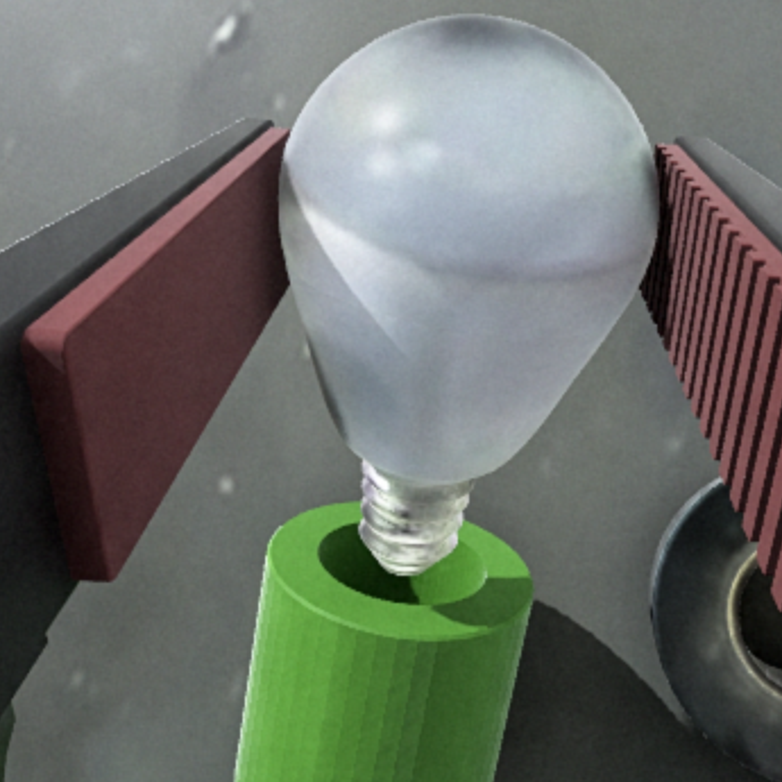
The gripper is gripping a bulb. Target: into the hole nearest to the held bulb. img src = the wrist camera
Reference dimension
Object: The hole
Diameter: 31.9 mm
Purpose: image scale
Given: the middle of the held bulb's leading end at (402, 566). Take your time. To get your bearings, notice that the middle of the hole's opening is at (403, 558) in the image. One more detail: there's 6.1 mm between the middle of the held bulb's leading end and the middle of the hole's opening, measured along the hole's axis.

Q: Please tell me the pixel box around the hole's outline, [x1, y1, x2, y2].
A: [318, 520, 486, 604]
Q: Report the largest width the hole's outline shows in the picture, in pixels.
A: 170 px
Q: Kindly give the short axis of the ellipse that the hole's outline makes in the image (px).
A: 81 px
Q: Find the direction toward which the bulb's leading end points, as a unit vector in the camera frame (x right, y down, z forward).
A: [-0.17, 0.93, 0.33]
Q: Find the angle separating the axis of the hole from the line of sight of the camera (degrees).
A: 63 degrees
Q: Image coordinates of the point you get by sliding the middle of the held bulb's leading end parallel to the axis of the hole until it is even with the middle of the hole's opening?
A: (396, 599)
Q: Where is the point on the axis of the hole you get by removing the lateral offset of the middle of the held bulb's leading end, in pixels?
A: (408, 529)
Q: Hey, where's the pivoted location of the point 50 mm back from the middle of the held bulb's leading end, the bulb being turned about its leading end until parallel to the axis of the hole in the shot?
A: (455, 276)
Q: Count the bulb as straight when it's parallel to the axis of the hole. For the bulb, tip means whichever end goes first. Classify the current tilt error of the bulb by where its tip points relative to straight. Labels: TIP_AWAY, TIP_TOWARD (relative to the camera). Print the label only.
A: TIP_AWAY
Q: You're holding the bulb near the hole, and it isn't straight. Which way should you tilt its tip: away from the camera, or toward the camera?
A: toward
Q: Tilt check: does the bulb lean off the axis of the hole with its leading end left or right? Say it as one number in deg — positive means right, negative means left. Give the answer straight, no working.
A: 0
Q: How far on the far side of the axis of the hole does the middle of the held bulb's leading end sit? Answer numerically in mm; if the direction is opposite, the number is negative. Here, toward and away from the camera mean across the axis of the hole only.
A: -14.5
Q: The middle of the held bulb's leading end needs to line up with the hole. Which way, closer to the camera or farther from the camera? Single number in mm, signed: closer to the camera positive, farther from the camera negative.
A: -14.5
